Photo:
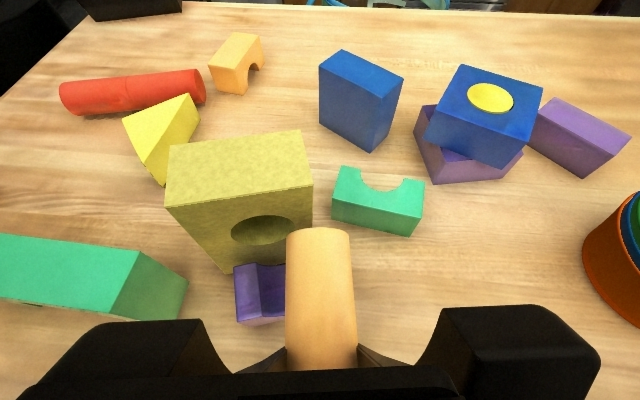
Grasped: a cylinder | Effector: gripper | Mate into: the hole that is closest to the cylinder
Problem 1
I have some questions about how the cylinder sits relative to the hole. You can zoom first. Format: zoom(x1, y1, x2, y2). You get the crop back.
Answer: zoom(210, 140, 470, 400)
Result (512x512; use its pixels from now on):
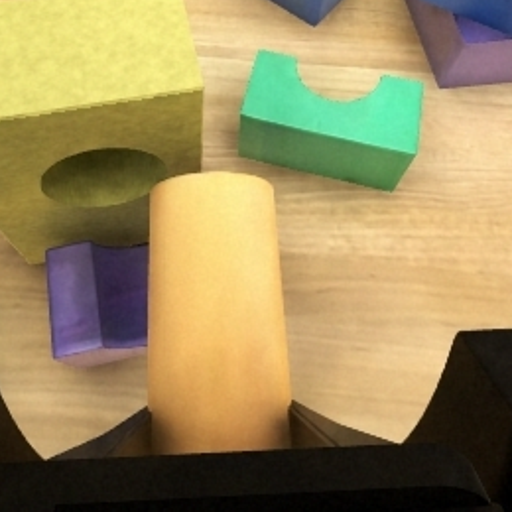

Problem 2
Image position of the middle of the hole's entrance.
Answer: (104, 180)

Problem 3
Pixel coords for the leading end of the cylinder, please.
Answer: (211, 190)

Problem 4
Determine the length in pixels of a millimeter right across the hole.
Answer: 3.1

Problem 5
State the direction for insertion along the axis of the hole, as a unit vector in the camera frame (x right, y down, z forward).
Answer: [-0.21, -0.84, 0.51]

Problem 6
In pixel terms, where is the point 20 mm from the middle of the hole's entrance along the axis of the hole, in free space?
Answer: (111, 237)

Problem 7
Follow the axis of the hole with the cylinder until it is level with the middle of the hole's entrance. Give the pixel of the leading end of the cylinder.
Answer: (202, 151)

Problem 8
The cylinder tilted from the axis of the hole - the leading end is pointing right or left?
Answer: Right

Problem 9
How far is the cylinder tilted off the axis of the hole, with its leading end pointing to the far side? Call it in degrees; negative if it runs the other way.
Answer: -8

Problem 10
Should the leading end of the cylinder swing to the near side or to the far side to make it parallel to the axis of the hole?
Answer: Far side

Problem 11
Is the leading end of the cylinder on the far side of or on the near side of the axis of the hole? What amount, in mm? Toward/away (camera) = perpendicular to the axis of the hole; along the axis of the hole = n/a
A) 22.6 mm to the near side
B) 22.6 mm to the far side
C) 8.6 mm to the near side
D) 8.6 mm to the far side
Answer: C
